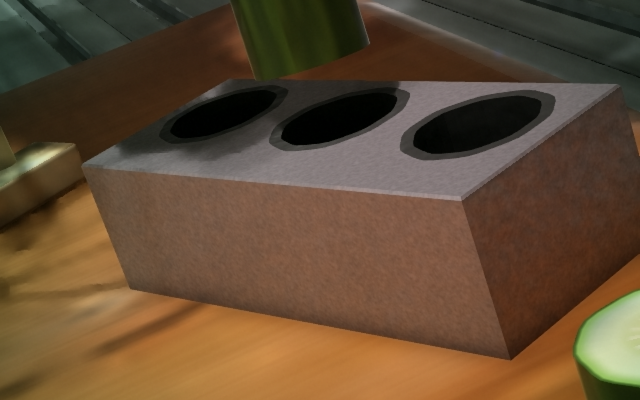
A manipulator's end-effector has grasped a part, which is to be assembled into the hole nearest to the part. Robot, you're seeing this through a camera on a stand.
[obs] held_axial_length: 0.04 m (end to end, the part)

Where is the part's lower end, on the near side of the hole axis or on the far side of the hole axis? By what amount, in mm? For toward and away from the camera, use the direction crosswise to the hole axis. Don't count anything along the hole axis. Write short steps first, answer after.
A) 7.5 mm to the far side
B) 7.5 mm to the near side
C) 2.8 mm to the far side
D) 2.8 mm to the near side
Lower end at [311, 62], hole at [338, 118]
Gap along the axis ≈ 13.8 mm
Pushed straight in, it lands at [330, 117]
Its miss has a component of 3.7 px to the far side
Scale that way ≈ 1.33 px/mm
Offset = 3.7 / 1.33 = 2.8 mm
Answer: C
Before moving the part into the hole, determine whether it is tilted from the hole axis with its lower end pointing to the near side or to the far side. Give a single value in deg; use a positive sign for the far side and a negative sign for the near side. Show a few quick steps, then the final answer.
If it were straight, the part would be seen about 74° from end-on
It's seen about 84° from end-on
Its top leans 84 - 74 = 10° to the far side, so its lower end points to the near side
Answer: -10
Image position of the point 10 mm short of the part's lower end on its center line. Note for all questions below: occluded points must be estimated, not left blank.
[298, 19]
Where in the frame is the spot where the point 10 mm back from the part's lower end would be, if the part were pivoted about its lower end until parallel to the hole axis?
[298, 21]
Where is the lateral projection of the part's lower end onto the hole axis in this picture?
[319, 62]
